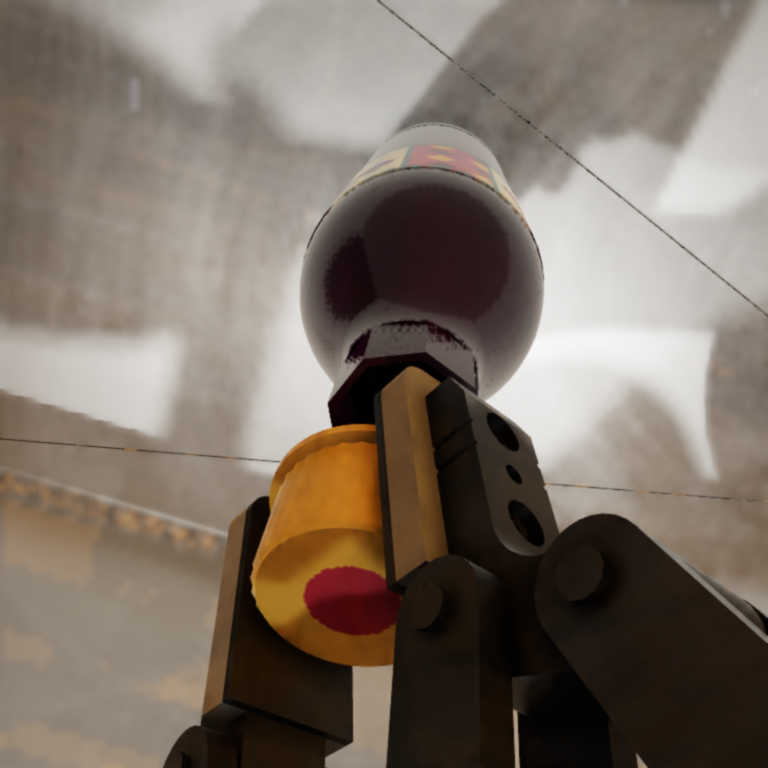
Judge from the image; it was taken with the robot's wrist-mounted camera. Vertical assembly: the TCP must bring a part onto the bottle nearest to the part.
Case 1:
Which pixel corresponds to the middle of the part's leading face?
[371, 506]
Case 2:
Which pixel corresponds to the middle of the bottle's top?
[404, 424]
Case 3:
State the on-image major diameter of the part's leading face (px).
202 px
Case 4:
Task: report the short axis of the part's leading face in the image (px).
152 px
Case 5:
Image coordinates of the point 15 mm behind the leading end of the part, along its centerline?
[357, 575]
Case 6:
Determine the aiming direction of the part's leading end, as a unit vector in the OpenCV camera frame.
[0.11, -0.53, 0.84]
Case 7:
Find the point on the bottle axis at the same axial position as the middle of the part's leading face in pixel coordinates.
[402, 445]
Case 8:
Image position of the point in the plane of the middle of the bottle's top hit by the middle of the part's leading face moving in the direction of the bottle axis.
[375, 483]
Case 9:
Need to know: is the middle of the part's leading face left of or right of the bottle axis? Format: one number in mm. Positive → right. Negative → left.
-3.5
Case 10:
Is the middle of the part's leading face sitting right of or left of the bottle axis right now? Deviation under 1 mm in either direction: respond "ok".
Left
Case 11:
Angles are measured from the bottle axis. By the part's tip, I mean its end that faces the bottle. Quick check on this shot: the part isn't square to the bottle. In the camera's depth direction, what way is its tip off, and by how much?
Toward the camera, 9°
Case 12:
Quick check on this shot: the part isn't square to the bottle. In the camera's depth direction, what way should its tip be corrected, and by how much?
Away from the camera, 9°
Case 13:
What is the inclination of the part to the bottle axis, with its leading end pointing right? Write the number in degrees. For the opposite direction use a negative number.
1
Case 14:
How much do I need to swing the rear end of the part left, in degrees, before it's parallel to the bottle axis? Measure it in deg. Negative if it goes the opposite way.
-1
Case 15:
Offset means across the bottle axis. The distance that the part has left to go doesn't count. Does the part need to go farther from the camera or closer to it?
Closer to the camera, by 12.1 mm.
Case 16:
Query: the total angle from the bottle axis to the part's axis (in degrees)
9°
